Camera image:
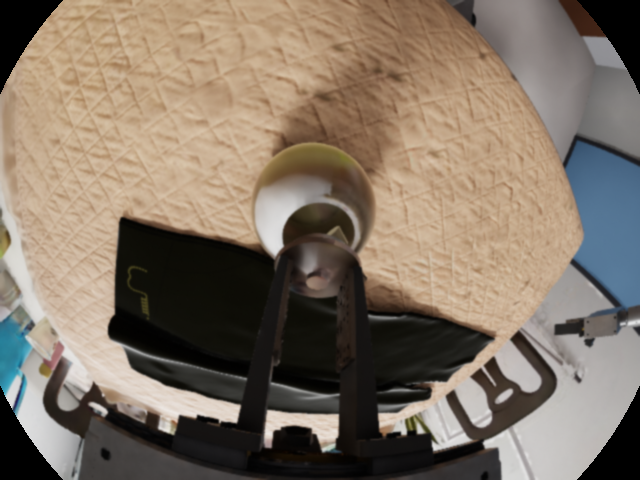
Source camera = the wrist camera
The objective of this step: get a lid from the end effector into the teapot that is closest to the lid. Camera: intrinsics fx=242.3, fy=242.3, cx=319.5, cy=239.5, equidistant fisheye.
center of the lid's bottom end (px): [318, 257]
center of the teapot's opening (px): [318, 236]
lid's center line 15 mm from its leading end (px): [317, 279]
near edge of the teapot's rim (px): [312, 203]
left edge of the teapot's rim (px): [282, 243]
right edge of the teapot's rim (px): [354, 230]
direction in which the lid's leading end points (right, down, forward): [0.04, -0.67, 0.74]
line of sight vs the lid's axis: 47 degrees
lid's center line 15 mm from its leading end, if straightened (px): [321, 274]
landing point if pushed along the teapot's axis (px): [317, 253]
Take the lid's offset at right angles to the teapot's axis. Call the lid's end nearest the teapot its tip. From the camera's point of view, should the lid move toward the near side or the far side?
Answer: Toward the near side.
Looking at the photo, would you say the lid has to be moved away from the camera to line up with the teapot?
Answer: No
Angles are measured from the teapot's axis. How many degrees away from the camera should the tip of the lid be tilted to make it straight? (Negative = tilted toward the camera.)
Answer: 11°
